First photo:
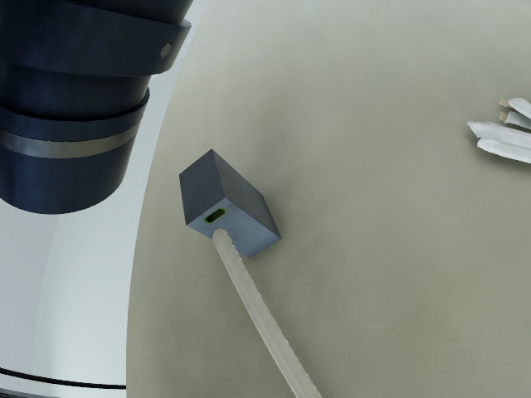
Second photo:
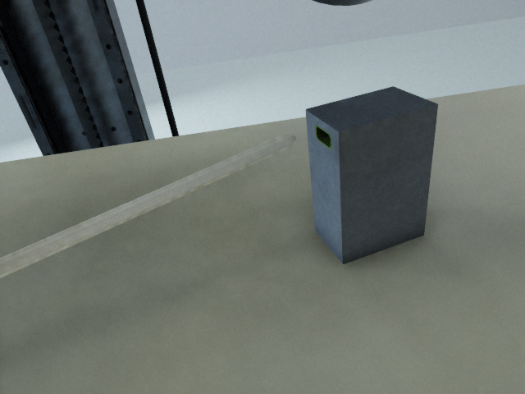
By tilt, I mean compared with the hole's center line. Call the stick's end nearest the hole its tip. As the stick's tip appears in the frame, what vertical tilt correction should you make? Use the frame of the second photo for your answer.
Tip tilted down
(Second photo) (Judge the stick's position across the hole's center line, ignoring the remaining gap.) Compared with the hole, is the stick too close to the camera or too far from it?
Too close
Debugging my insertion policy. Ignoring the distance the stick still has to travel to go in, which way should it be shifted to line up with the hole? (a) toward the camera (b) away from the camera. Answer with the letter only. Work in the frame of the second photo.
b
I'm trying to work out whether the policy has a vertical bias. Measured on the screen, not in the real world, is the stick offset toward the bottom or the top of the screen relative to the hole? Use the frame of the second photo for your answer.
Top
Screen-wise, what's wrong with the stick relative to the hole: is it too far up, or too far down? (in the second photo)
It's too far up on the screen.
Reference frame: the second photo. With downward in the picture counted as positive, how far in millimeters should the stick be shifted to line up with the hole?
+2.2 mm
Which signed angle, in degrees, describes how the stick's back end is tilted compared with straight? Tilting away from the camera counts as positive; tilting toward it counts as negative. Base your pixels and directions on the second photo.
-5°
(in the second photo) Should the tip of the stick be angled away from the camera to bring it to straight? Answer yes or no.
no
